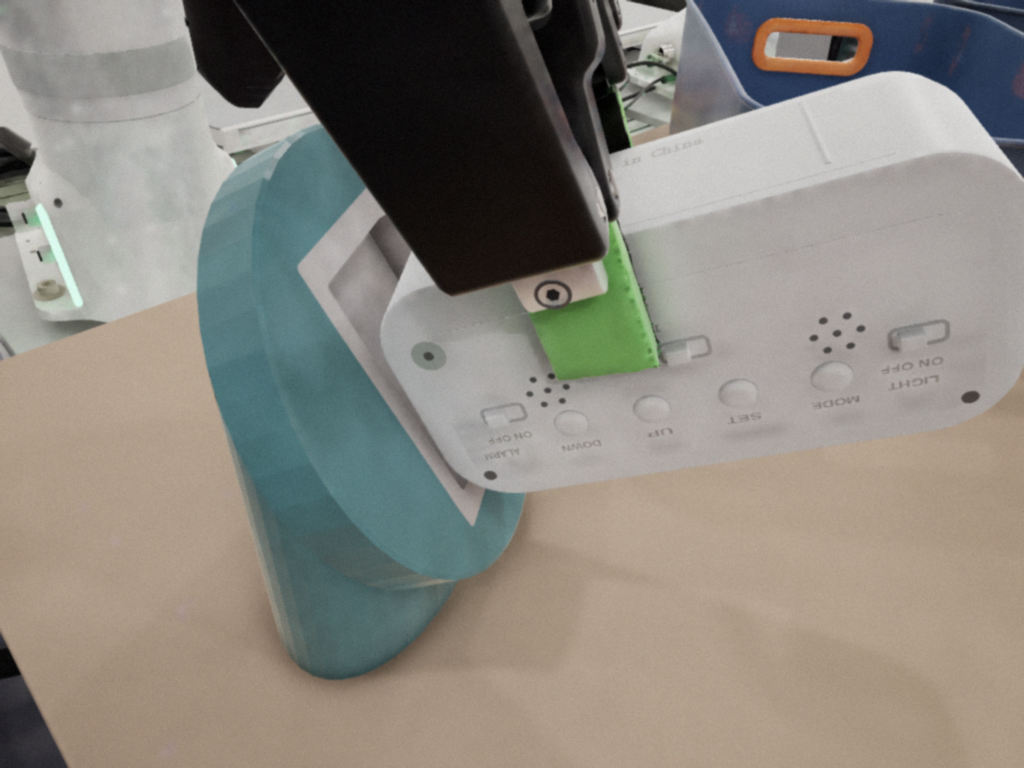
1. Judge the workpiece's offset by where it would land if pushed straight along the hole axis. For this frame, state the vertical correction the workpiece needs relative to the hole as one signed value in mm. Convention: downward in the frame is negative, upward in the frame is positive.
+4.4 mm
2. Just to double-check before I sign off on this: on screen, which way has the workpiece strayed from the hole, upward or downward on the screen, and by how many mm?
Downward, 4.4 mm
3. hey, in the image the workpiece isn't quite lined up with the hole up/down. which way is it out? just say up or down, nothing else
down
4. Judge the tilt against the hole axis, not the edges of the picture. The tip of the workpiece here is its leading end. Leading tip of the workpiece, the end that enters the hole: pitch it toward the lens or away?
Away
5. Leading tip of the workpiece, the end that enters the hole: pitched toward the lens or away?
Toward the lens
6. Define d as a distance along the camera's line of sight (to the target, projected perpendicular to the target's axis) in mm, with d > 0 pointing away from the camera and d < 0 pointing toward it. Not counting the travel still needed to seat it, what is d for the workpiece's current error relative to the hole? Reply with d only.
-3.4
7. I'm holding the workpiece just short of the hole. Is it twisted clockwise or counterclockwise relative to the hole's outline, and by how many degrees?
Counterclockwise, 6 degrees.
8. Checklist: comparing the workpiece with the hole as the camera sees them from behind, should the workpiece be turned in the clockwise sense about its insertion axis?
Yes
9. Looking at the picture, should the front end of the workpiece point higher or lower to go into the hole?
lower
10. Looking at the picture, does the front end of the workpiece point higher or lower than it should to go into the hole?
higher
